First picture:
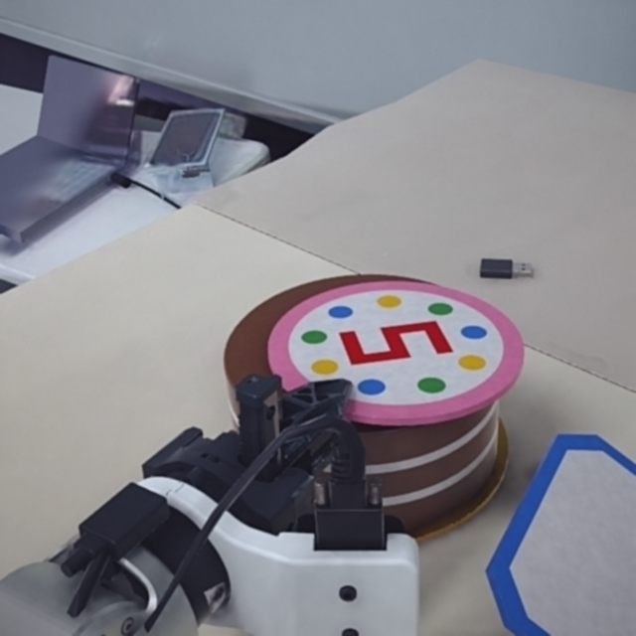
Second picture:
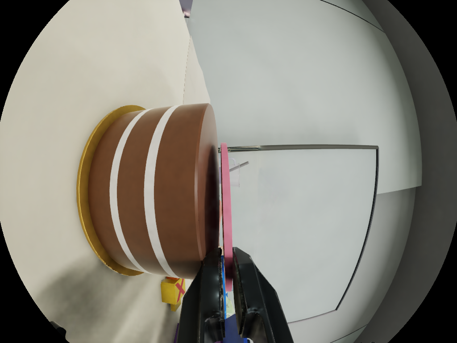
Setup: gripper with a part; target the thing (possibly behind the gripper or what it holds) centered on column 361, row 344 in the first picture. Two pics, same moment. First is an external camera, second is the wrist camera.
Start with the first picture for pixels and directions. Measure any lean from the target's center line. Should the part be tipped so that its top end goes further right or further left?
left

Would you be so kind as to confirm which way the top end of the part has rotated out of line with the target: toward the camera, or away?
Away

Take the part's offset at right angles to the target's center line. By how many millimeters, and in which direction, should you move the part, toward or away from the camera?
14.3 mm away from the camera

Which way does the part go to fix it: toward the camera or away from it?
Away from the camera, 14.3 mm.

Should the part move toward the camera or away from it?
away

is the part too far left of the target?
no

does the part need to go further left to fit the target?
yes
